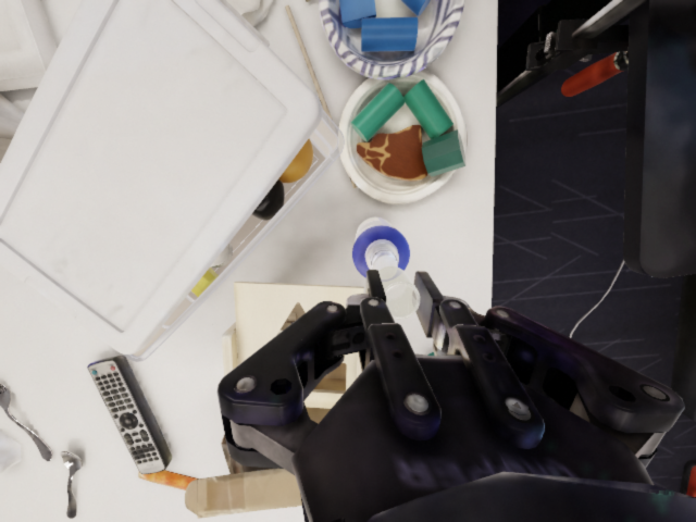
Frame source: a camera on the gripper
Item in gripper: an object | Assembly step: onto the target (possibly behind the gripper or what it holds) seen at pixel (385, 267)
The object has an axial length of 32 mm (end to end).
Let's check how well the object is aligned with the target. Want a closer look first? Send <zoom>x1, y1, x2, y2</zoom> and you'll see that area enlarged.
<zoom>320, 210, 430, 320</zoom>
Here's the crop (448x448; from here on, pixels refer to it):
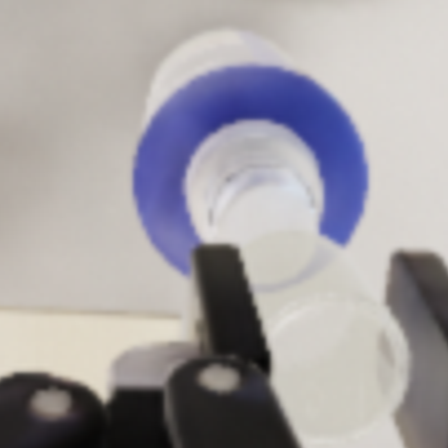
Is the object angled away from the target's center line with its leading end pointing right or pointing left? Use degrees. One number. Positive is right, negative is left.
-3
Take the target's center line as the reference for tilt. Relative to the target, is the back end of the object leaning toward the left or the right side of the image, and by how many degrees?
Toward the right side, 3 degrees
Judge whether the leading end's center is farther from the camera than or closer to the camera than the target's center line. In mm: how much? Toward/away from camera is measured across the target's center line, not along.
8 mm farther
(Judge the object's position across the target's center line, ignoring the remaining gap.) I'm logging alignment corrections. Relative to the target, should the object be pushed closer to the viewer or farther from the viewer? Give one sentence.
It should be pushed closer to the viewer.
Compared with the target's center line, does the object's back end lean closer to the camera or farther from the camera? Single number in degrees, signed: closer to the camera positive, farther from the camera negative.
-2
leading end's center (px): (289, 300)
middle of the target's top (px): (267, 235)
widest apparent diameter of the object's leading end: 149 px
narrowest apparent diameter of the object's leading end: 140 px
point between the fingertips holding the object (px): (308, 304)
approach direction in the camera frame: [0.05, -0.21, 0.98]
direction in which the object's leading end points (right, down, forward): [-0.02, -0.22, 0.97]
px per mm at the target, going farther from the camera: 5.7
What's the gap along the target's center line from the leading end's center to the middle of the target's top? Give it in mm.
Unclear when looking along the axis: probably 9 to 30 mm. A look from the side would help.
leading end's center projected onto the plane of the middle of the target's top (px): (282, 279)
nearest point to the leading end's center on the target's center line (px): (273, 254)
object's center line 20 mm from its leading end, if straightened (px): (303, 341)
